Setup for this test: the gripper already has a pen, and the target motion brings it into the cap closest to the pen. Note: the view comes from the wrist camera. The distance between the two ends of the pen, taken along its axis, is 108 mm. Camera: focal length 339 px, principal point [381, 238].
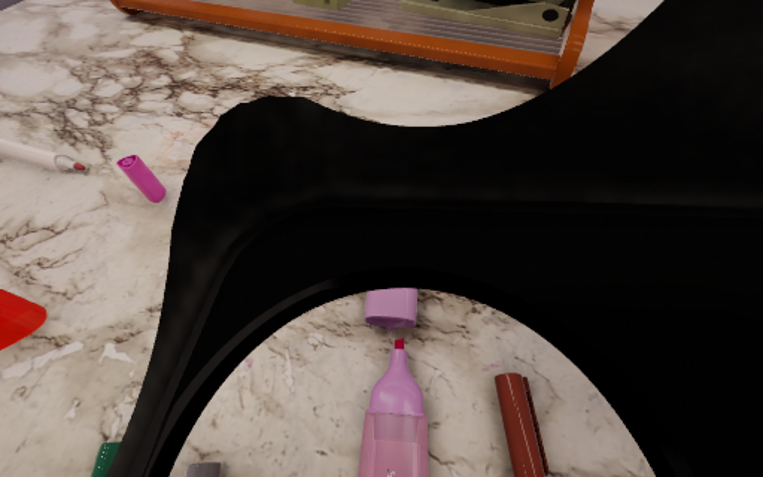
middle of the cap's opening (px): [389, 322]
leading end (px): [399, 338]
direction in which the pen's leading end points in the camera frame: [0.08, -0.83, 0.55]
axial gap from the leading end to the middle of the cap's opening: 6.3 mm
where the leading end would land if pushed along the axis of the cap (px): [400, 324]
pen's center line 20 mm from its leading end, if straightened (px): [396, 385]
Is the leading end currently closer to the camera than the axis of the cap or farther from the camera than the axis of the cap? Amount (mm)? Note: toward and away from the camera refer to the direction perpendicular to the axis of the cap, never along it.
1.6 mm farther
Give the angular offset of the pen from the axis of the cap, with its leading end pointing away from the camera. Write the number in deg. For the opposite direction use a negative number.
1
